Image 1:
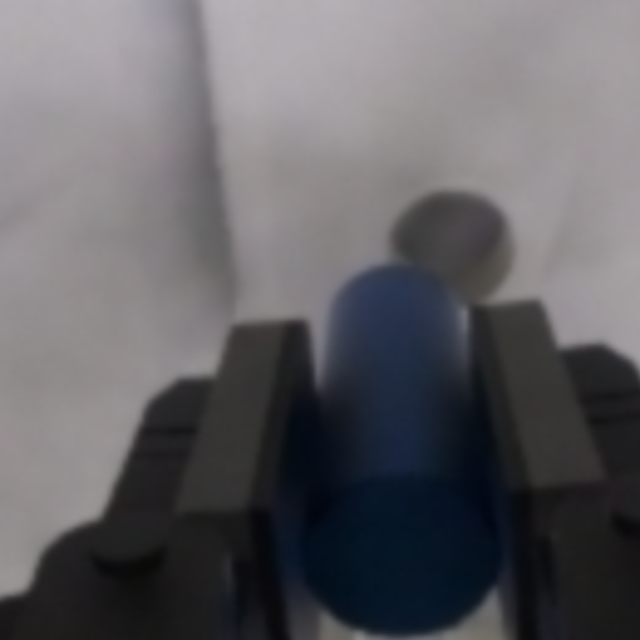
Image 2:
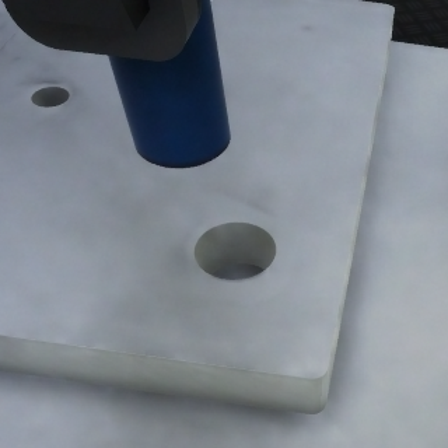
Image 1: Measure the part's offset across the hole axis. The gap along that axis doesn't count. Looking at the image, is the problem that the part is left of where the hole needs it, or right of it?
It's left of it.
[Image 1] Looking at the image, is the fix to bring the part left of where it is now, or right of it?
The fix is to bring it right.
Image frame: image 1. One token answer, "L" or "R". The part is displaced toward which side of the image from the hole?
L
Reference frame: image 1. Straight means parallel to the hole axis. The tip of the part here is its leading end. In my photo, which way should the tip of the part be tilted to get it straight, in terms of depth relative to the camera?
Toward the camera
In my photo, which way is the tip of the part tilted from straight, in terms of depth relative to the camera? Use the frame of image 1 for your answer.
Away from the camera
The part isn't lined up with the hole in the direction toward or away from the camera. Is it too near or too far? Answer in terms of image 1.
Too near
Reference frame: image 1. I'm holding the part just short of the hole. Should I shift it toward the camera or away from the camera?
I should shift it away from the camera.
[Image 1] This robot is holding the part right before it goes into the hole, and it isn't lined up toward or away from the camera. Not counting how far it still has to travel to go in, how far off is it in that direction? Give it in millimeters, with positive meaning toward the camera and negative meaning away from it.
+4.1 mm
